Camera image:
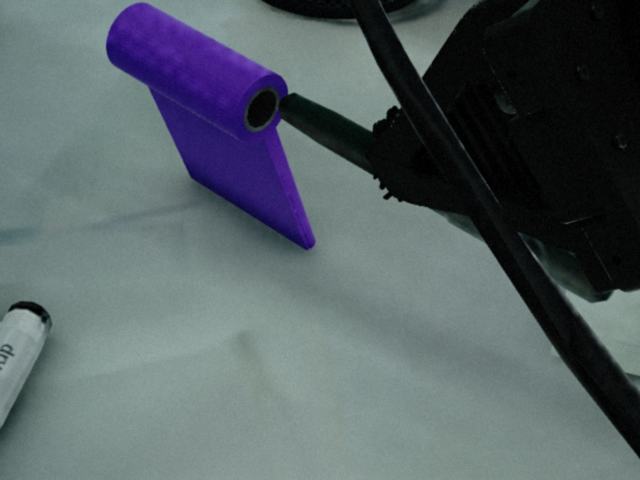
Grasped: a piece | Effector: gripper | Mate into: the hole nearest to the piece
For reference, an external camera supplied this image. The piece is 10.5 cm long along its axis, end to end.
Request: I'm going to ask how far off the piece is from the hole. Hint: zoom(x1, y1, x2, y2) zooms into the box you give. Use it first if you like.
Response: zoom(190, 0, 390, 200)
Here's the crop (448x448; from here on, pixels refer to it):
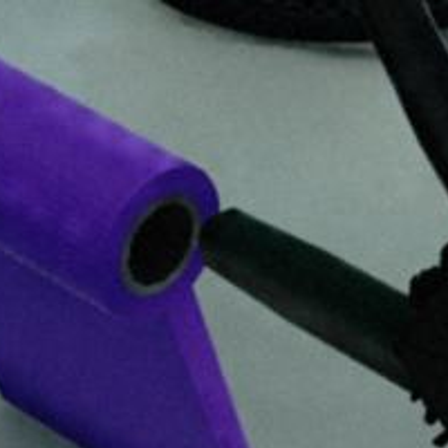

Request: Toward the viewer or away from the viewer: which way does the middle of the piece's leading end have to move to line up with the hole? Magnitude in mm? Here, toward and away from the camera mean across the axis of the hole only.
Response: toward, 3 mm

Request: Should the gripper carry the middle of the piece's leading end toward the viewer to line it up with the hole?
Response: yes

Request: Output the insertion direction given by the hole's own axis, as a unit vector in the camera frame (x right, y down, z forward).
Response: [-0.72, -0.44, 0.53]

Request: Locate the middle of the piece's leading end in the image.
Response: [207, 229]

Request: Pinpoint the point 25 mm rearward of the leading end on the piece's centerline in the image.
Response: [373, 322]

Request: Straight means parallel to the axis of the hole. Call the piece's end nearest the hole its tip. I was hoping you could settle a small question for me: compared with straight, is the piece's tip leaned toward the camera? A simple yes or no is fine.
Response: Yes

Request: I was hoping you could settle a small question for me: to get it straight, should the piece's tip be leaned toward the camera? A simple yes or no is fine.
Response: No

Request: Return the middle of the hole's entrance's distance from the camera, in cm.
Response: 41.9 cm

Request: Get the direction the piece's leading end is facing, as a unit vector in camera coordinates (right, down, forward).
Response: [-0.82, -0.48, 0.32]

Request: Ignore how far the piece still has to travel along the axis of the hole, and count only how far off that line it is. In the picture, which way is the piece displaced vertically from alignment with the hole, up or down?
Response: Up

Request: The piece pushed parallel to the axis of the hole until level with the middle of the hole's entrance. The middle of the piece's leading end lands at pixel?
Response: [191, 220]

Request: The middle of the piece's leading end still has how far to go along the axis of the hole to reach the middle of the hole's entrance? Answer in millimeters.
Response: 3 mm

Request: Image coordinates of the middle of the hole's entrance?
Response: [160, 244]
